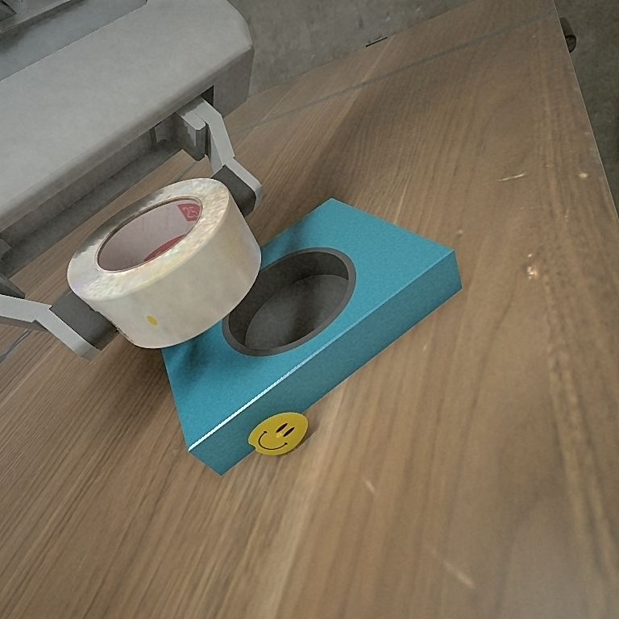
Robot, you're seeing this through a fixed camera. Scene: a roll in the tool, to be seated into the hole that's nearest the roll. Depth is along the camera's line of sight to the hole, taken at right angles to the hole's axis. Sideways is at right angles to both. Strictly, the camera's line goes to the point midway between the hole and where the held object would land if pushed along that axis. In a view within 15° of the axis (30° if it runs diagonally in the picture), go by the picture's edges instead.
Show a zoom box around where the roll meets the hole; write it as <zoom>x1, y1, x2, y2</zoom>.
<zoom>30, 100, 400, 470</zoom>
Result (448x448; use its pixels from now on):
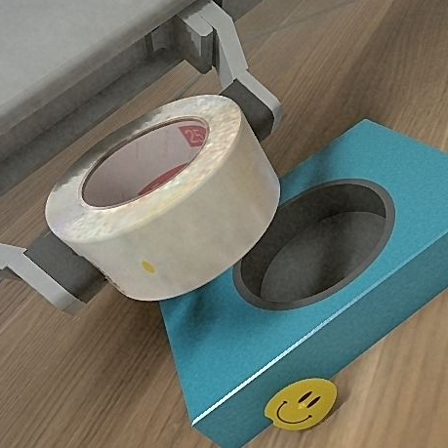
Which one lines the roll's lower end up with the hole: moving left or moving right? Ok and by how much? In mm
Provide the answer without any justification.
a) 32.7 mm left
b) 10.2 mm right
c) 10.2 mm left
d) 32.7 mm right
d
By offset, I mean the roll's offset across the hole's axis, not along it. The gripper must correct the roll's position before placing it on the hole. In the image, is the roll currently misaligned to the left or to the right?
To the left
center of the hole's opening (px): (311, 236)
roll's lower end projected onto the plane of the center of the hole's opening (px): (252, 291)
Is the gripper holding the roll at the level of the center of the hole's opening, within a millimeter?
no
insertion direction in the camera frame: [0.40, 0.68, 0.62]
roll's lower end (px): (195, 222)
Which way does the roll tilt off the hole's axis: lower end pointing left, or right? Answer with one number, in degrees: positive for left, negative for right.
2.4
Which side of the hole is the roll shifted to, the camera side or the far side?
The camera side, 7.4 mm.
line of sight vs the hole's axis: 55.6°
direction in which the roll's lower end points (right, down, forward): [0.31, 0.64, 0.70]
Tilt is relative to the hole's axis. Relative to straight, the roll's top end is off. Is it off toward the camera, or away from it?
toward
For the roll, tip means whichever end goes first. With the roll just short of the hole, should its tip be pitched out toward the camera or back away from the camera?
Out toward the camera
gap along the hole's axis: 38.8 mm
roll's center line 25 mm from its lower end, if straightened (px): (148, 165)
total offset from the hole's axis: 33.5 mm
